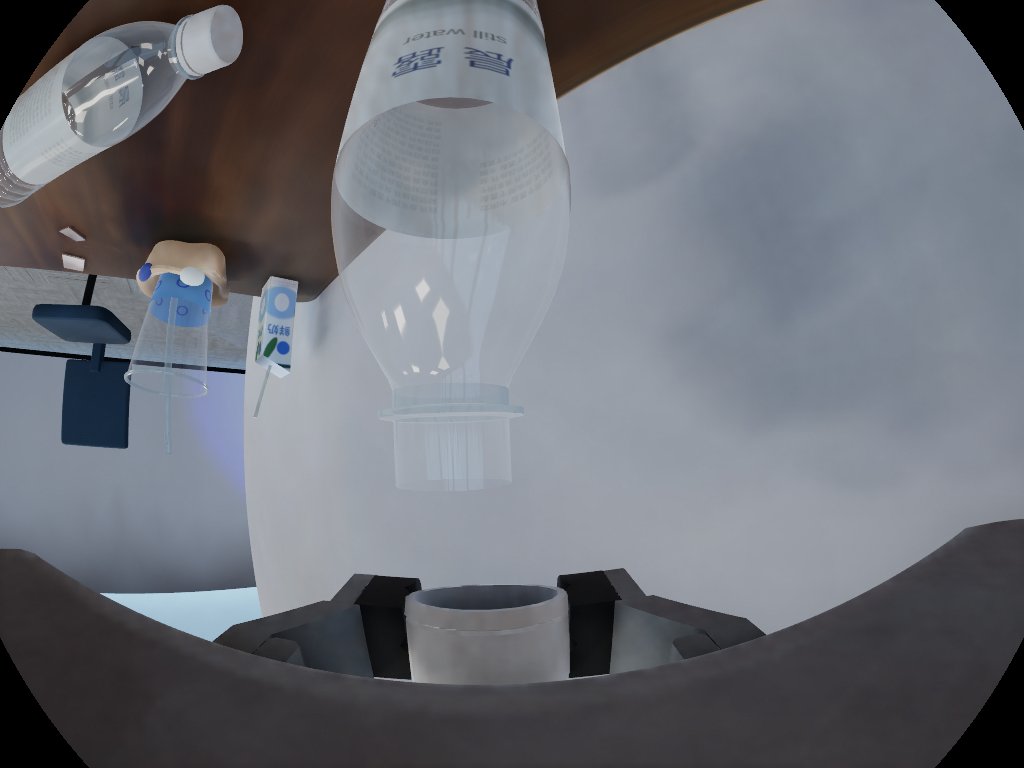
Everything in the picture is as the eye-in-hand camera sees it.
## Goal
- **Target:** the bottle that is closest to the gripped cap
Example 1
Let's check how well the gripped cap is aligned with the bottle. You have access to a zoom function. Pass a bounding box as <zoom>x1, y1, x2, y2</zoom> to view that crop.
<zoom>300, 300, 730, 730</zoom>
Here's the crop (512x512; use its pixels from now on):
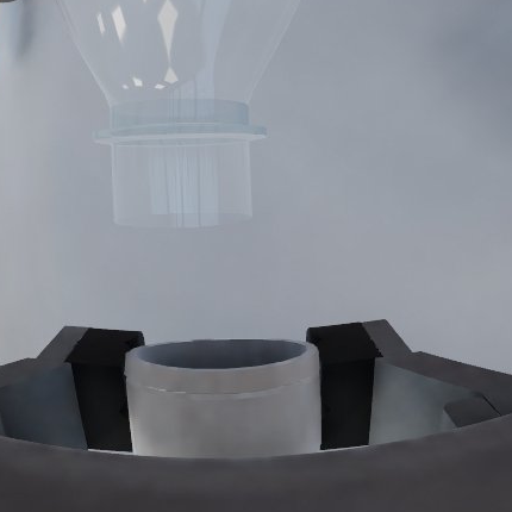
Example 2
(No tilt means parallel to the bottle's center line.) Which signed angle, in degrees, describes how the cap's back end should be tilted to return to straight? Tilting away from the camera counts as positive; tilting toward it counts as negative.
+12°
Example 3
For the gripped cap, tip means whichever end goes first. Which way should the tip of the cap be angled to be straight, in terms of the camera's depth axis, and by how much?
Toward the camera, 12°
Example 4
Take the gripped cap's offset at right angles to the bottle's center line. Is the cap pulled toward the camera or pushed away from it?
pulled
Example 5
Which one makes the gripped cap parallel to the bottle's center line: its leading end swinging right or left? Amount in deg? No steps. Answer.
left, 2°
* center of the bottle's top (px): (180, 143)
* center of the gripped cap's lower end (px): (221, 351)
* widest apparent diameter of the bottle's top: 173 px
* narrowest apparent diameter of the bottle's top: 10 px
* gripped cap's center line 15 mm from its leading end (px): (226, 435)
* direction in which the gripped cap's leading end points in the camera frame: [-0.05, -0.94, 0.35]
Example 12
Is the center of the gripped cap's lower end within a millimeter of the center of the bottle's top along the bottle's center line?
no
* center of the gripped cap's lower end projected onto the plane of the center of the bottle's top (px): (210, 136)
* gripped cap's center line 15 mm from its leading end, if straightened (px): (227, 427)
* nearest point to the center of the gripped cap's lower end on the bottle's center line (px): (189, 322)
